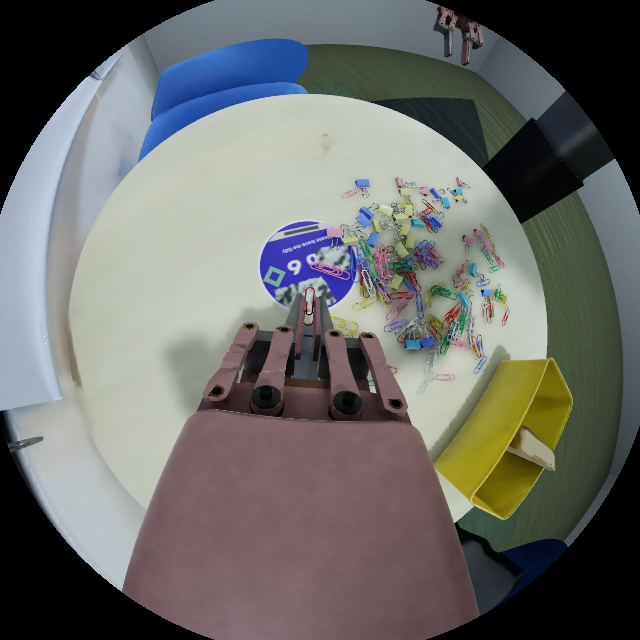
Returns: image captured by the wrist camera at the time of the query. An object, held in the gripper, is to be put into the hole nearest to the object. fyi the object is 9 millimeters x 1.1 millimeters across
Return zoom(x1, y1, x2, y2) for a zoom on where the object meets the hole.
zoom(250, 260, 350, 360)
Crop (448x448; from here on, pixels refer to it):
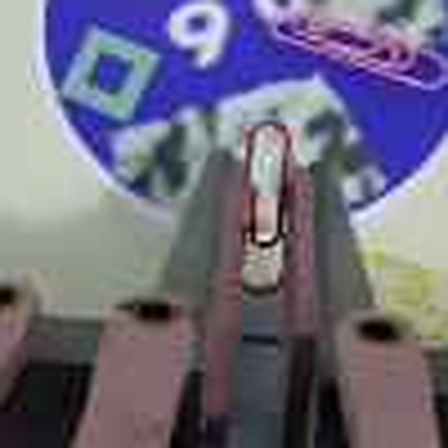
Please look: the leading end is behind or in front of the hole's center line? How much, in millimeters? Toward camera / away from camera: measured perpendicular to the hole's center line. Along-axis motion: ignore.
In front, 1.7 mm
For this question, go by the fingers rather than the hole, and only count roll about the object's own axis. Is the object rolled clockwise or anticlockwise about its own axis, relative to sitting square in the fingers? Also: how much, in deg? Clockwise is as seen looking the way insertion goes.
Can't tell exactly from this view: probably between 28.0 degrees clockwise and 15.0 degrees anticlockwise. A closer look or another angle would help.
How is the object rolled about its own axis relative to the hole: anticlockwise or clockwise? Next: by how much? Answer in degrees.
Unclear from this view: somewhere between 25.0 degrees clockwise and 17.0 degrees anticlockwise. I'd look again from closer, or from another side.
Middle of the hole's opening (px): (269, 340)
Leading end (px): (259, 295)
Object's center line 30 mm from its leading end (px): (273, 140)
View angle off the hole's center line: 58.9 degrees
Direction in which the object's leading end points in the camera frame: [-0.10, 0.89, 0.45]
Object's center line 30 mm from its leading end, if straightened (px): (275, 140)
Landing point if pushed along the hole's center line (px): (254, 343)
